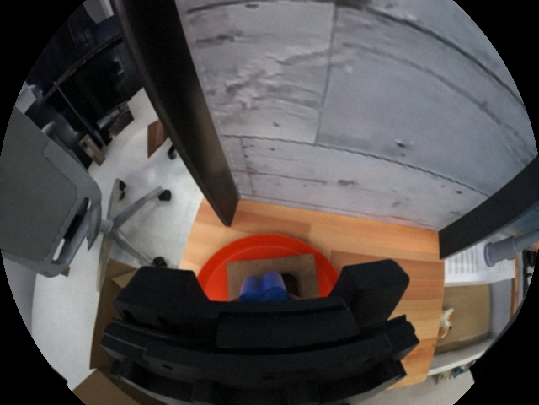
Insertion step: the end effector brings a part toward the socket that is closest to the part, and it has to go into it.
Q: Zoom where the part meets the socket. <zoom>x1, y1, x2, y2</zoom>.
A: <zoom>210, 230, 320, 340</zoom>
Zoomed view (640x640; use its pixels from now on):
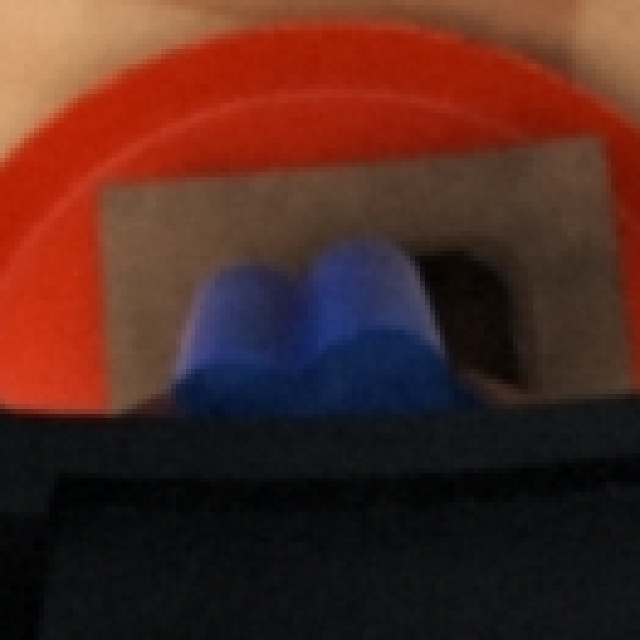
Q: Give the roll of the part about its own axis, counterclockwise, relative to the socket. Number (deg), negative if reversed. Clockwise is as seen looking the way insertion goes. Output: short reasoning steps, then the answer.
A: Across its leading end, its midline runs from (208, 377) to (432, 331)
Matched to the socket, that would run from (205, 365) to (434, 343)
So it's rolled about 7° counterclockwise
=> 7
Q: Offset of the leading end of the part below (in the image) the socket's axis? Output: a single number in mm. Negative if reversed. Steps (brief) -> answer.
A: Leading end at (319, 356), socket at (416, 358)
Gap along the axis ≈ 19.5 mm
Pushed straight in, it lands at (330, 354)
Its miss has a component of 4.0 px up in the image
Scale that way ≈ 5.58 px/mm
Offset = 4.0 / 5.58 = 0.7 mm
=> -0.7
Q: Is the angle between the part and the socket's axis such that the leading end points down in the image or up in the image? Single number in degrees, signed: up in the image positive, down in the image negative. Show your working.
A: Leading end at (319, 356)
20 mm back along its center line: (321, 409)
If it were straight, that would be at (305, 358)
The difference has a component of 51.3 px down in the image
At about 6.91 px/mm, that's 51.3 / 6.91 = 7.4 mm
Its back end leans asin(7.4 / 20) = 22° that way, so its leading end points up in the image
=> 22
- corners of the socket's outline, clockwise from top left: (301, 265), (510, 242), (534, 447), (319, 470)
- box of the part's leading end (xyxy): [179, 226, 454, 472]
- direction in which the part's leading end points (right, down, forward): [-0.04, 0.08, 1.00]
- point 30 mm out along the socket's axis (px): (413, 361)
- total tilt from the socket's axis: 23°
